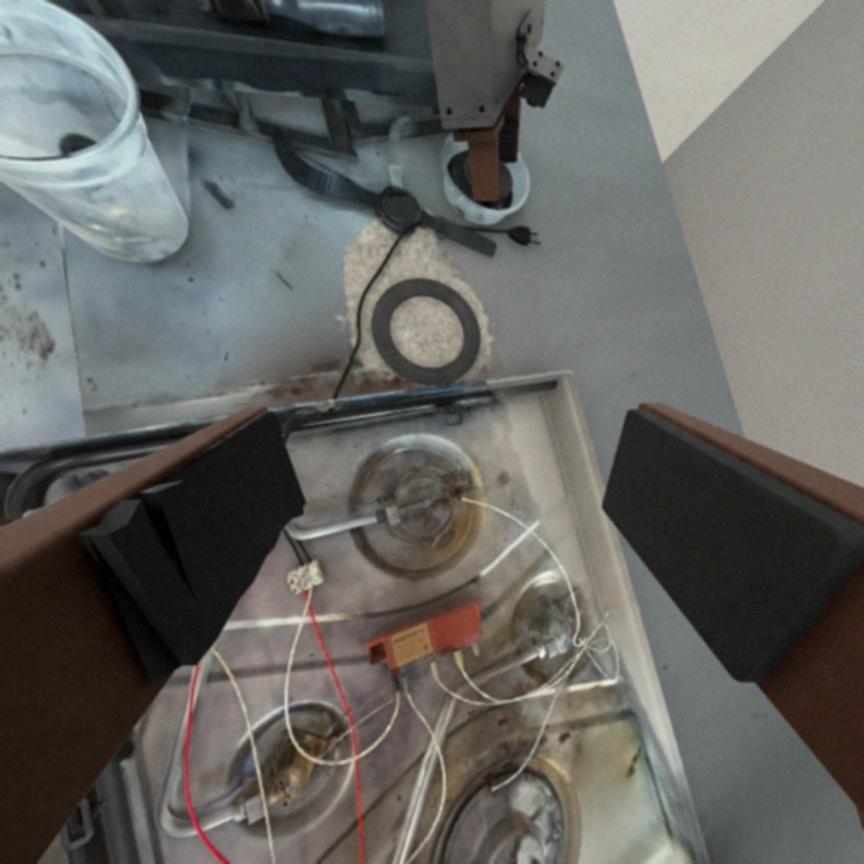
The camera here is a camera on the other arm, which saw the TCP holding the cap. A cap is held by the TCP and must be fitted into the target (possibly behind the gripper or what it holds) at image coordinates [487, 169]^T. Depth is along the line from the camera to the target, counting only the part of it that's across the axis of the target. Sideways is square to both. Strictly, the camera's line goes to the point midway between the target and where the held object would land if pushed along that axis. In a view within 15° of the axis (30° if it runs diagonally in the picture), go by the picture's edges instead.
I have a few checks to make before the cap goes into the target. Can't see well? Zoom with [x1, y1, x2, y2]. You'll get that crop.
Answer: [390, 110, 600, 320]
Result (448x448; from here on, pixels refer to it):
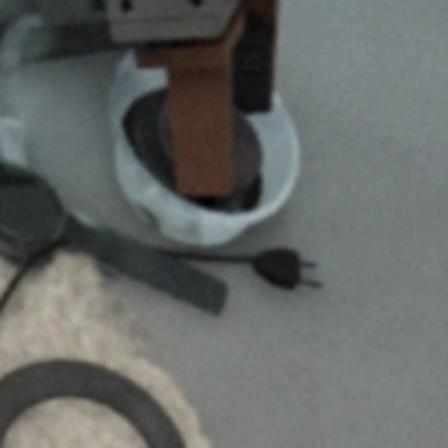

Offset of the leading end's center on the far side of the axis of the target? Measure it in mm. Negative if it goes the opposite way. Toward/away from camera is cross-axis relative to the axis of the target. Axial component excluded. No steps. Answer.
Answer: -27.8

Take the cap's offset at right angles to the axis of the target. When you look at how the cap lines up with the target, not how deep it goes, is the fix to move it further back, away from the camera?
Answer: Yes
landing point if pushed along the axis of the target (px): (198, 168)
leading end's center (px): (209, 145)

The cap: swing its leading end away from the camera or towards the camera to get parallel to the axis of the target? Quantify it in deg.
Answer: away, 4°

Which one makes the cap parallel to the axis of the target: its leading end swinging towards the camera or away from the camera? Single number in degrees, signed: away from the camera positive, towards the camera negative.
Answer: 4
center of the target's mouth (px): (208, 127)
